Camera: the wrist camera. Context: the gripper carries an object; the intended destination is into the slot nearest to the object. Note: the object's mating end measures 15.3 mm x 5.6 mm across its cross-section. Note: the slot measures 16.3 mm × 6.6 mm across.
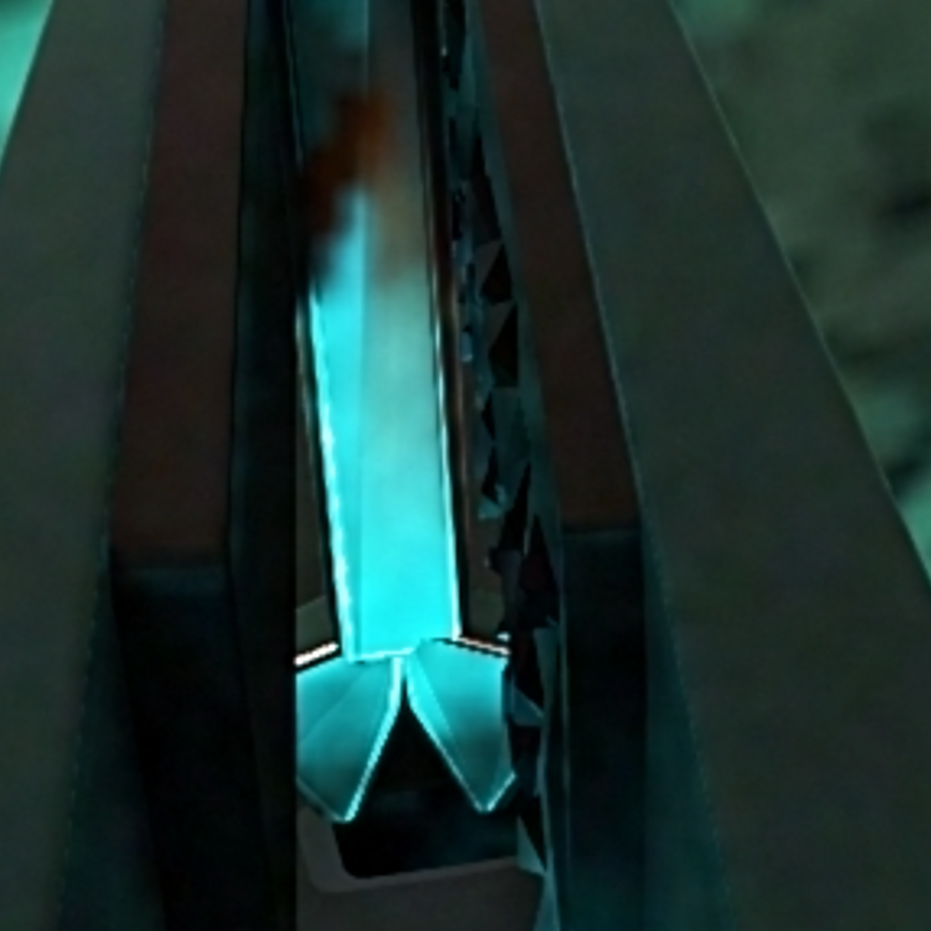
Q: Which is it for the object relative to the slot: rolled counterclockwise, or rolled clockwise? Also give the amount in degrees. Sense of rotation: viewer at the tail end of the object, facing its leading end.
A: clockwise, 7°
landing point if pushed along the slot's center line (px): (413, 803)
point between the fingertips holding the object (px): (356, 54)
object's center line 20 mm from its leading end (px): (388, 497)
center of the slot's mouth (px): (483, 818)

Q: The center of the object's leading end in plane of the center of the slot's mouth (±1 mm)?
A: yes
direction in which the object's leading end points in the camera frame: [0.10, 0.74, 0.67]

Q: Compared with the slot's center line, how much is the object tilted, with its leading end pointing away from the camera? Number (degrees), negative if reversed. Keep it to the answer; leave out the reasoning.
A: +1
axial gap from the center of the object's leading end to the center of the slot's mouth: 0.06 cm

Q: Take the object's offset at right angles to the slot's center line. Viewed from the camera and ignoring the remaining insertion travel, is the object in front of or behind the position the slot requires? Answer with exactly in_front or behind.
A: behind
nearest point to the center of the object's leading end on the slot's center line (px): (483, 809)
